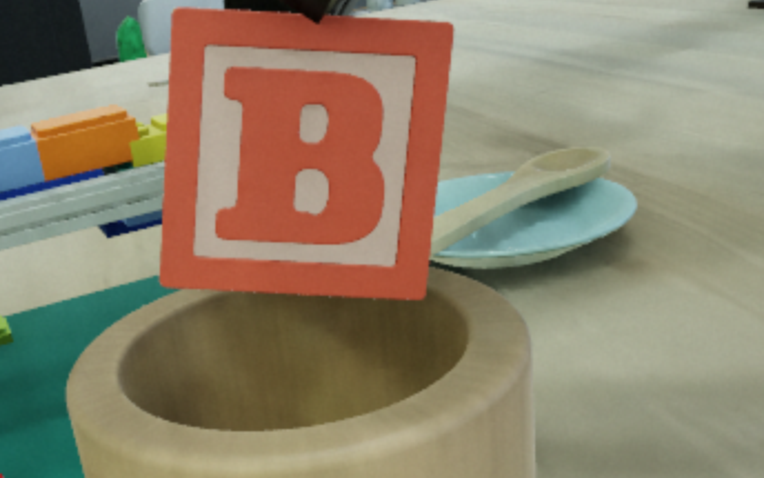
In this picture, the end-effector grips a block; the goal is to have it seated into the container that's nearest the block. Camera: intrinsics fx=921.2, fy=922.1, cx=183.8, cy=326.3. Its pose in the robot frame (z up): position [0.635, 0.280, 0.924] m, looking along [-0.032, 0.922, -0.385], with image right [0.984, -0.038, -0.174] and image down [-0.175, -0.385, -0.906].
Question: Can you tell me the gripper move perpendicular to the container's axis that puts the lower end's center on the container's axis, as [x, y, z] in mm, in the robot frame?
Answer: [0.0, 0.1, 0.0]
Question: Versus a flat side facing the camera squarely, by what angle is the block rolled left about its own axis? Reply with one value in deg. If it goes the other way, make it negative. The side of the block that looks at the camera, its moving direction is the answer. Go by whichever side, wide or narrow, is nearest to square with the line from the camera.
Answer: -7
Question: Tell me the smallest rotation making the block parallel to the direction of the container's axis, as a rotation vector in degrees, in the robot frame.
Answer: [11, -13, 0]
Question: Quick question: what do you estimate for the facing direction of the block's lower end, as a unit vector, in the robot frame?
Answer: [-0.23, -0.18, -0.96]
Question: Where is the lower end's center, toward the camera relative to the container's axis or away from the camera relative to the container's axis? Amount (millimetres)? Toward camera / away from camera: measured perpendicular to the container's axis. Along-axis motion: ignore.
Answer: Toward, 0.1 mm
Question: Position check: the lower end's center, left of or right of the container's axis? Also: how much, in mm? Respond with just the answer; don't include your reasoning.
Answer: 0.0 mm
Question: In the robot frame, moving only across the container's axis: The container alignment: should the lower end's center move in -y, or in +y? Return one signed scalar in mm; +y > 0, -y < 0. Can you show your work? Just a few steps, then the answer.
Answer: Move right ≈ 0.0 mm, along [1.00, -0.08, 0.00]
Move away from the camera ≈ 0.1 mm, along [0.08, 1.00, 0.00]
y: 0.0 × -0.08 + 0.1 × 1.0 = 0.1 mm
Answer: 0.1
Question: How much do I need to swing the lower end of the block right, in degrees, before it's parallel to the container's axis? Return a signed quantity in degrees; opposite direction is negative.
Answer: 12
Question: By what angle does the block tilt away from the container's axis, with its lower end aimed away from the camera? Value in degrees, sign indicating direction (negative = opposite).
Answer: -12
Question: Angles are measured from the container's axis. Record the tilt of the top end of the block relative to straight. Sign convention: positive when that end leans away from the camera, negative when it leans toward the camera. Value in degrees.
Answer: 12°
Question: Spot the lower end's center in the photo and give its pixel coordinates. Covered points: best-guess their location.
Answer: (278, 273)
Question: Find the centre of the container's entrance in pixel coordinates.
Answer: (287, 339)
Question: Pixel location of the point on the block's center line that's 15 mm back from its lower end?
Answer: (287, 150)
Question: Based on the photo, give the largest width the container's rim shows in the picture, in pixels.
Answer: 353 px
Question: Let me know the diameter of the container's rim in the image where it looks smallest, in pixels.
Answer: 147 px
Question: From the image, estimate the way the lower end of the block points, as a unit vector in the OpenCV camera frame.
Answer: [-0.05, 0.98, 0.21]
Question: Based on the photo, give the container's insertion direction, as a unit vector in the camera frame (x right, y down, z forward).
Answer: [0.17, 0.91, 0.39]
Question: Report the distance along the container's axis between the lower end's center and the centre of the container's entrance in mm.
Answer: 9.1 mm
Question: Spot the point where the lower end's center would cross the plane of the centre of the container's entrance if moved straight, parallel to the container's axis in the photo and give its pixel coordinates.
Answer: (287, 339)
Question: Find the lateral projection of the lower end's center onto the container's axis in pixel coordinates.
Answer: (278, 273)
